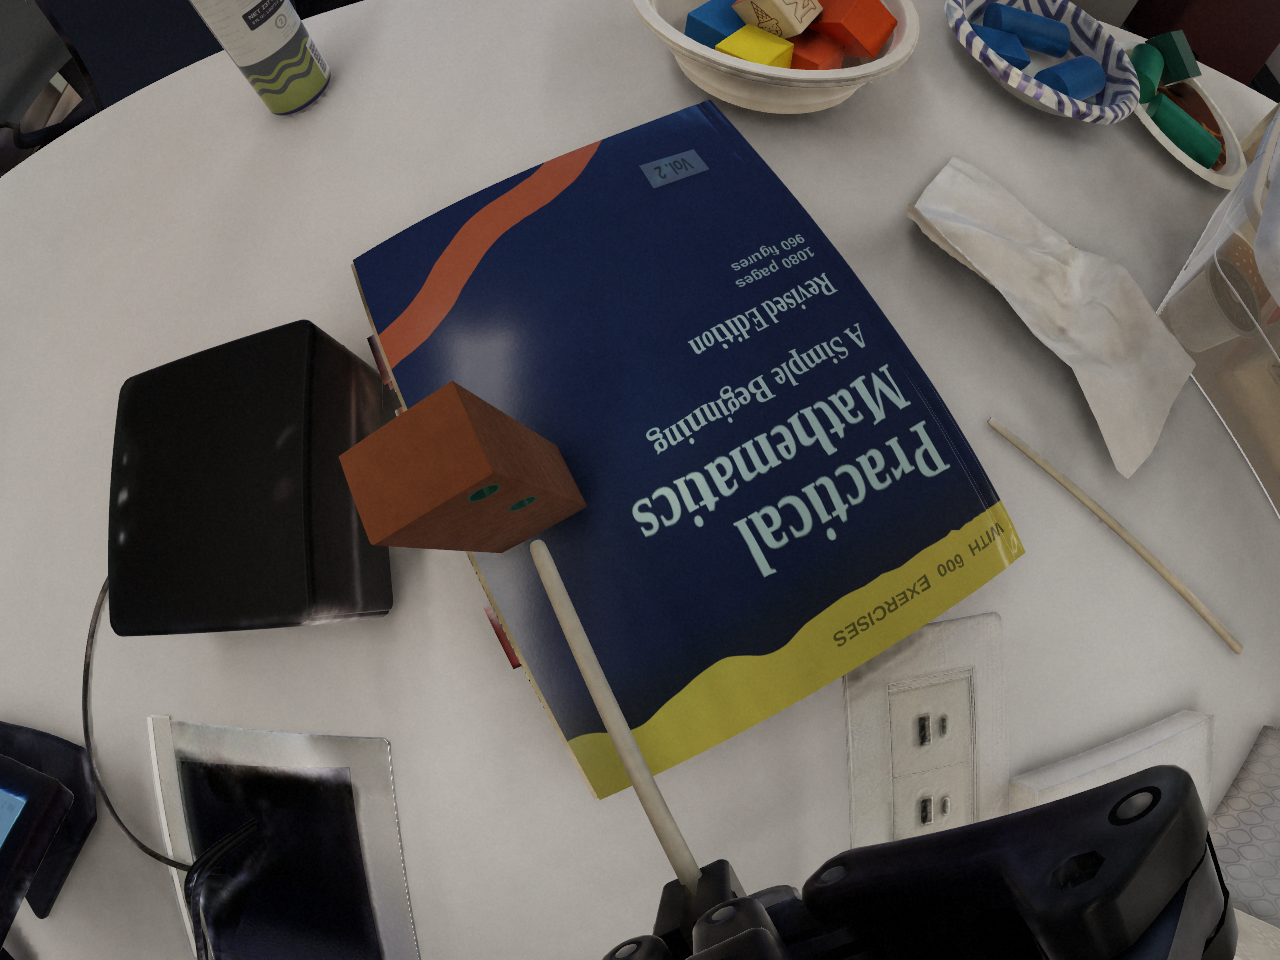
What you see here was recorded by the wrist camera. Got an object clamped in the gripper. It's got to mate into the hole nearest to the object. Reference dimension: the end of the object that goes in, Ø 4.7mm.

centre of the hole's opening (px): (522, 503)
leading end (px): (536, 543)
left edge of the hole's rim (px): (510, 509)
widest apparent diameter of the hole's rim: 27 px
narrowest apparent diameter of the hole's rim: 7 px
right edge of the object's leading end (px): (543, 539)
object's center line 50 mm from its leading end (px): (613, 719)
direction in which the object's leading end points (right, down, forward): [-0.42, -0.76, 0.49]
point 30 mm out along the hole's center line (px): (571, 603)
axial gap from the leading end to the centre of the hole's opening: 12 mm
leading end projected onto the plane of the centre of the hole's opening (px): (516, 501)
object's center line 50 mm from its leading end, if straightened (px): (624, 716)
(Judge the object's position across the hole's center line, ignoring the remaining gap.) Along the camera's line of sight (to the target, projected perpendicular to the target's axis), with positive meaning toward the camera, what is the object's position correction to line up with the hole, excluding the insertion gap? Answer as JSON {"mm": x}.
{"mm": -5}
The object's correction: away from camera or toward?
Away from the camera.
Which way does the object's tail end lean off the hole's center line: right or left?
left
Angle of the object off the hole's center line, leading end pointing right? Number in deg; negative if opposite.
2.8
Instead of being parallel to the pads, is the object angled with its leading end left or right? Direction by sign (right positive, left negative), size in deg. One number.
0.3
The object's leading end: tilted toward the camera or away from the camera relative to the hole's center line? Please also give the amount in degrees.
away, 17.9°
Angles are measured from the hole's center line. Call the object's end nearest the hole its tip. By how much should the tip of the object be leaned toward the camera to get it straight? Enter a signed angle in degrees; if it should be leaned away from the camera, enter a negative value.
17.9°
